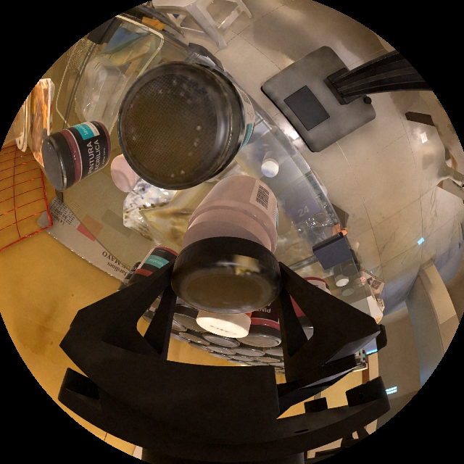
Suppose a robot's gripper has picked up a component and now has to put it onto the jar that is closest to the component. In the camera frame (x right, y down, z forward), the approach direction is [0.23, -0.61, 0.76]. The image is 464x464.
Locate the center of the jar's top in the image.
(223, 258)
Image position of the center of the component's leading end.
(226, 275)
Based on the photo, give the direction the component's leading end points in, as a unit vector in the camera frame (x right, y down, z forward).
[0.01, -0.65, 0.76]
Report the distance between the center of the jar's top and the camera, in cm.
11.3 cm
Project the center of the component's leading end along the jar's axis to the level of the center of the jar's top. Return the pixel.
(230, 265)
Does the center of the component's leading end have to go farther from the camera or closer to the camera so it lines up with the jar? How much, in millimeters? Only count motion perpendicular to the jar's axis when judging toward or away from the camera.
4.6 mm closer
